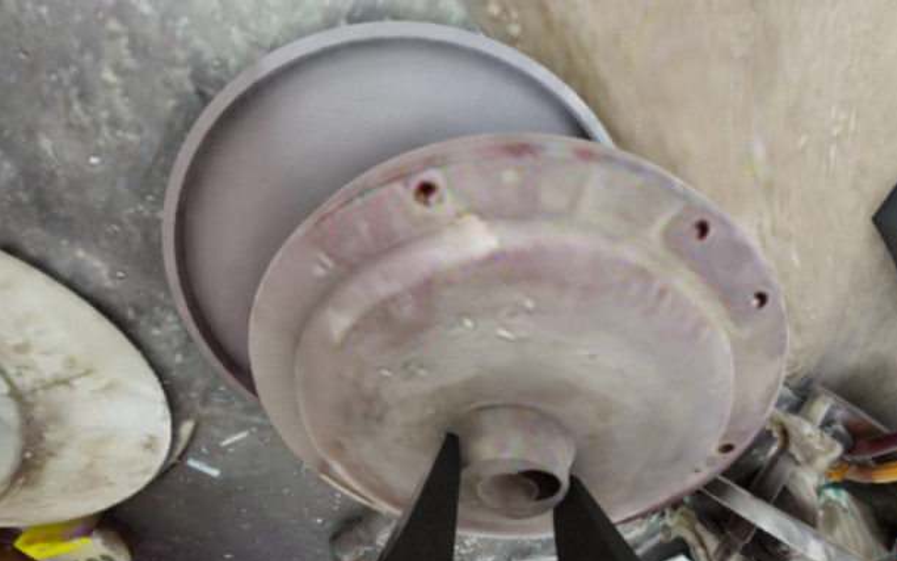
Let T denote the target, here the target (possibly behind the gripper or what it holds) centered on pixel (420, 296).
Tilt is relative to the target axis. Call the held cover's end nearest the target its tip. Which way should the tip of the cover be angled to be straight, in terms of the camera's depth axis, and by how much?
Away from the camera, 3°
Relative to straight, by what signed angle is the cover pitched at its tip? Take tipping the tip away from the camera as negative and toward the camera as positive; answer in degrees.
+3°
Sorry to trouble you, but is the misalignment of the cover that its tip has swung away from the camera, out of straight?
No
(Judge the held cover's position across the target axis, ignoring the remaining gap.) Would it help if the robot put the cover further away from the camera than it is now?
No
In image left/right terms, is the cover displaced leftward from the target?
No
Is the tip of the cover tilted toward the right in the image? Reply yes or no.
yes
